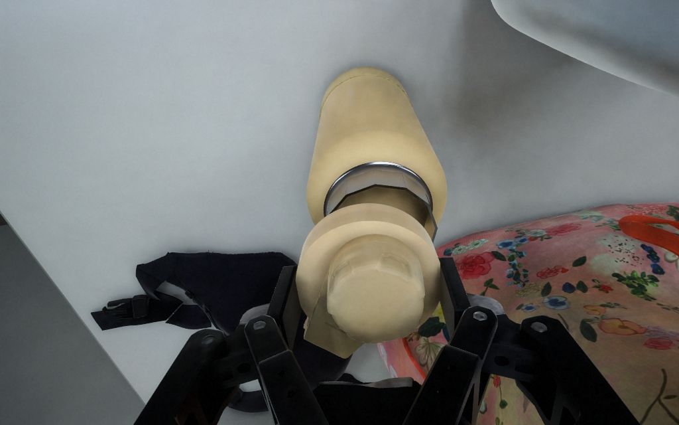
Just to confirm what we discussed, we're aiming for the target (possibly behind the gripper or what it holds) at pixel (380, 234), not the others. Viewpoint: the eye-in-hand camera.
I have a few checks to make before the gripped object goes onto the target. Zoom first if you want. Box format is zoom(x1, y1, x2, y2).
zoom(230, 100, 480, 350)
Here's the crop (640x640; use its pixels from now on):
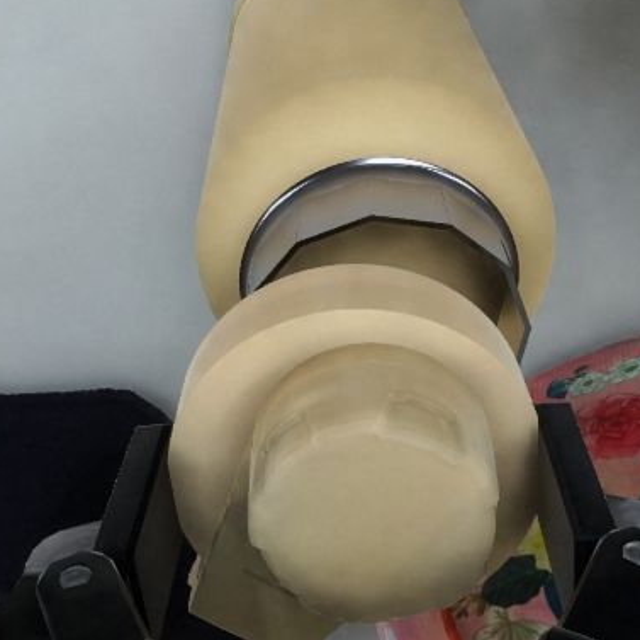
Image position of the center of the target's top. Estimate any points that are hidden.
(384, 343)
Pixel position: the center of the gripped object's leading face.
(351, 421)
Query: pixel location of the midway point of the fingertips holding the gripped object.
(354, 435)
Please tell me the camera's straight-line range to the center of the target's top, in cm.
21.5 cm
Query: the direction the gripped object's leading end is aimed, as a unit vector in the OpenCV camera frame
[0.04, -0.42, 0.91]
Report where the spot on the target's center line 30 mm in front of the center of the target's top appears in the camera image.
(395, 432)
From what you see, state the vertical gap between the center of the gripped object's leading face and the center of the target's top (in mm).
22.1
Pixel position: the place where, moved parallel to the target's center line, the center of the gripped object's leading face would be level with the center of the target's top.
(347, 357)
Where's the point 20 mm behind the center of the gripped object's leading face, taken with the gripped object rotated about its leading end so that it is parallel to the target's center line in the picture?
(355, 490)
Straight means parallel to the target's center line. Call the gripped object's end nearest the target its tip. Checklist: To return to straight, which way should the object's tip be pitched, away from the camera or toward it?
The tip should be pitched 6° toward the camera.
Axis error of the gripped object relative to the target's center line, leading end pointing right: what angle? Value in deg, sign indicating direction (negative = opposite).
0
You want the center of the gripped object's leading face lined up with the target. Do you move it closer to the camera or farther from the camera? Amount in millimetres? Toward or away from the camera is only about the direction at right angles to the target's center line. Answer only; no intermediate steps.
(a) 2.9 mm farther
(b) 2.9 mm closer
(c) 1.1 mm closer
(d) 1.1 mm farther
b
